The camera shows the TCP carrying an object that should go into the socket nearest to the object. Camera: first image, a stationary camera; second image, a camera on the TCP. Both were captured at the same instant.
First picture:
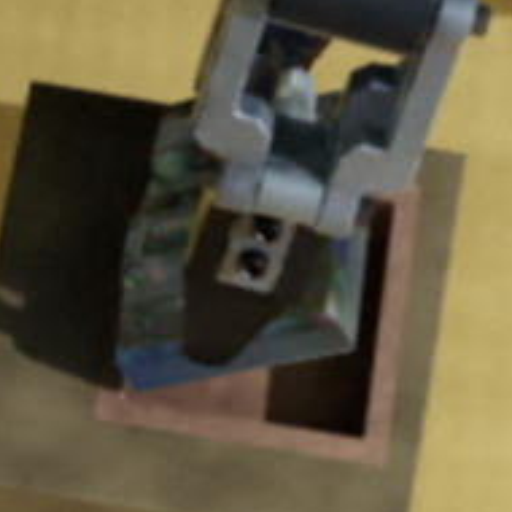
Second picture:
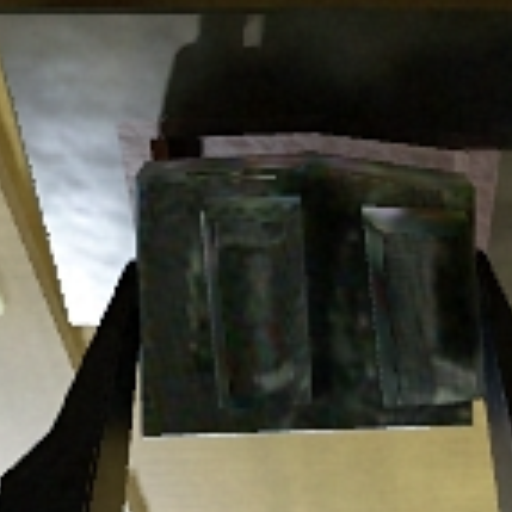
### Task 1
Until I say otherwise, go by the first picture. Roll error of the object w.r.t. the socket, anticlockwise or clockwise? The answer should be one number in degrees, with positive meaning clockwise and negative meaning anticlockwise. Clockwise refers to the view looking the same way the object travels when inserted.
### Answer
-1

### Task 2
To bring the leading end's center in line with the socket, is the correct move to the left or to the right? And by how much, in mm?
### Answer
right, 0.3 mm

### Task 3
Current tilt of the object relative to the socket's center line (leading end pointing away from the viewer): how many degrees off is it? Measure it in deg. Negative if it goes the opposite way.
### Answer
-1

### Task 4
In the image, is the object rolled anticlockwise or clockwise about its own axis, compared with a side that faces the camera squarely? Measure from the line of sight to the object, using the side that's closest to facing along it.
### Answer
clockwise

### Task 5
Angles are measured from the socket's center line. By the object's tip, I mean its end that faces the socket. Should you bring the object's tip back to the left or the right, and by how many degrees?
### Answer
The left, 31°
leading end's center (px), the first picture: (263, 256)
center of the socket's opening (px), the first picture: (259, 298)
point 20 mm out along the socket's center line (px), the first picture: (269, 228)
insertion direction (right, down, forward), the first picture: [-0.16, 0.59, 0.79]
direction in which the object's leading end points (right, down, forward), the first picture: [0.36, 0.59, 0.72]
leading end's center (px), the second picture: (307, 276)
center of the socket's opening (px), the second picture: (309, 220)
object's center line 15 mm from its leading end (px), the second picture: (306, 316)
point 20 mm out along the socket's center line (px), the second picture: (307, 320)
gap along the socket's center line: 12.0 mm
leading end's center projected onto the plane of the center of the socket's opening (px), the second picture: (308, 219)
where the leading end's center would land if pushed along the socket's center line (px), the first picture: (257, 298)
